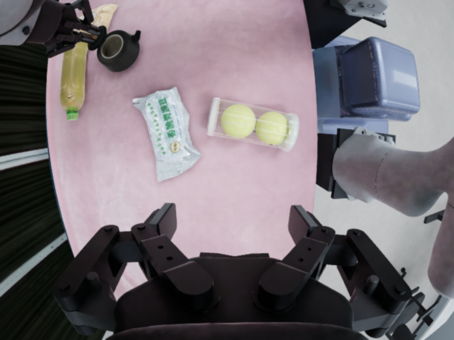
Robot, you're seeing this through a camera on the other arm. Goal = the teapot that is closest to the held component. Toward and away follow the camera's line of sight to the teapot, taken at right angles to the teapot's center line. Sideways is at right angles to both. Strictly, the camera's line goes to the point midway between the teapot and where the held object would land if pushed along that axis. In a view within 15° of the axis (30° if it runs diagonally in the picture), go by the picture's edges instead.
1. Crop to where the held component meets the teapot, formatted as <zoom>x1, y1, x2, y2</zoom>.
<zoom>60, 0, 160, 100</zoom>
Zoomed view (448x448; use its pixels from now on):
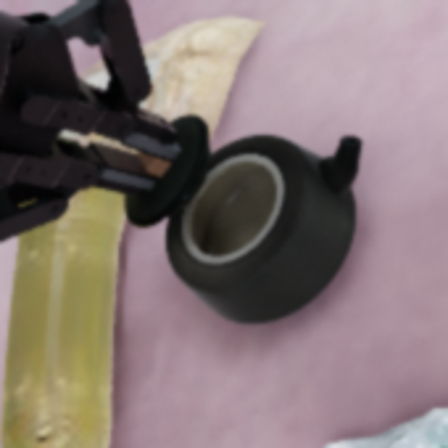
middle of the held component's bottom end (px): [181, 178]
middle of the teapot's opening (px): [230, 207]
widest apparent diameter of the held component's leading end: 87 px
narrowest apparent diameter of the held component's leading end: 41 px
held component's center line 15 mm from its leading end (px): [160, 168]
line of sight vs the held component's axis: 58°
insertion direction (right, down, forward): [-0.02, -0.20, 0.98]
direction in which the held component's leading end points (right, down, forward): [0.24, -0.12, 0.96]
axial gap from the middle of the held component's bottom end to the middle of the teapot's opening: 7.4 mm
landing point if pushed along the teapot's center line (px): [189, 183]
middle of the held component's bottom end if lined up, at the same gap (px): [223, 202]
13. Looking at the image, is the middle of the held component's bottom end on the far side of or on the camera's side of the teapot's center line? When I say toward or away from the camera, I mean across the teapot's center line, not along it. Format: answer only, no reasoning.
far side
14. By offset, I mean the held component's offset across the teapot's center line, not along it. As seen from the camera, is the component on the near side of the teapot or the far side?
far
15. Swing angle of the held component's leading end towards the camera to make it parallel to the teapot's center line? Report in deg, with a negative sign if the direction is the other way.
-14
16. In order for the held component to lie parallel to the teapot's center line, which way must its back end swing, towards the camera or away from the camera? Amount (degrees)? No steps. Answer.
14° towards
